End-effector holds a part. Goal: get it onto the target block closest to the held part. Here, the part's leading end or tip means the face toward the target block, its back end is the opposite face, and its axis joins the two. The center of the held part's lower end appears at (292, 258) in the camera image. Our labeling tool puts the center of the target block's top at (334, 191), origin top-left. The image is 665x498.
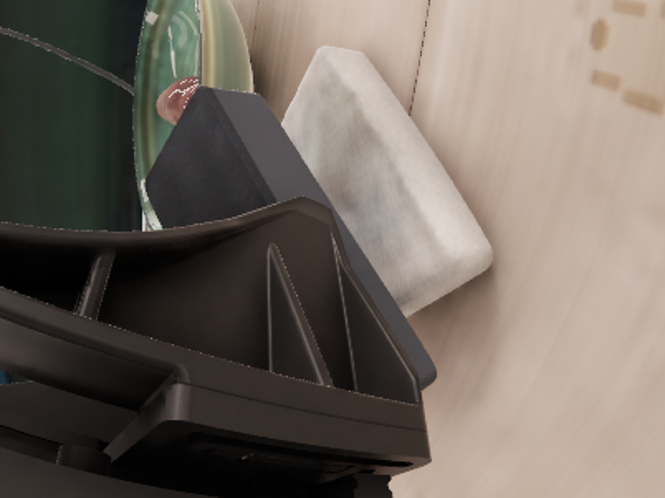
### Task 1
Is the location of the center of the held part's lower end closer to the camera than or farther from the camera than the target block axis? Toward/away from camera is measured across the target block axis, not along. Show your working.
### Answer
Leading end at (292, 258), target block at (334, 191)
Gap along the axis ≈ 18.8 mm
Pushed straight on, it lands at (335, 253)
Its miss has a component of 2.8 px farther from the camera
Scale that way ≈ 1.51 px/mm
Offset = 2.8 / 1.51 = 1.9 mm
Answer: Farther
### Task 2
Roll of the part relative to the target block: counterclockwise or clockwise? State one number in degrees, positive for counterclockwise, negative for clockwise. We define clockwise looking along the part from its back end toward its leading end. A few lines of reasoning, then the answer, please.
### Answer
Across its leading end, its midline runs from (222, 137) to (378, 410)
Matched to the target block, that would run from (222, 138) to (379, 409)
So it's rolled about 0°
Answer: 0
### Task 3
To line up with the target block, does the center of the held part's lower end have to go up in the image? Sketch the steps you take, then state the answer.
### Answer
Leading end at (292, 258), target block at (334, 191)
Gap along the axis ≈ 18.8 mm
Pushed straight on, it lands at (335, 253)
Its miss has a component of 62.6 px down in the image
Scale that way ≈ 2.65 px/mm
Offset = 62.6 / 2.65 = 23.6 mm
Answer: Yes
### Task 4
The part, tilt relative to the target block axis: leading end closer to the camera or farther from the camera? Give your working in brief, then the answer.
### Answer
If it were straight, the part would be seen about 61° from end-on
It's seen about 45° from end-on
Its back end leans 61 - 45 = 16° closer to the camera, so its leading end points farther from the camera
Answer: Farther
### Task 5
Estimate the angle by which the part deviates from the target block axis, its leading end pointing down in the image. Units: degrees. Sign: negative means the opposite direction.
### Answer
-2
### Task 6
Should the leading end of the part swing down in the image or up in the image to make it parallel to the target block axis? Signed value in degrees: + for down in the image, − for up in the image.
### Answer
2
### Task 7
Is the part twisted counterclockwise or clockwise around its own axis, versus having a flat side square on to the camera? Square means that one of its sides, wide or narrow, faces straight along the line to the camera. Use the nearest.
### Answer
Counterclockwise
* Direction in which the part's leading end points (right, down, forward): [0.75, -0.11, 0.65]
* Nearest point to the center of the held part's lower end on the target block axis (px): (291, 191)
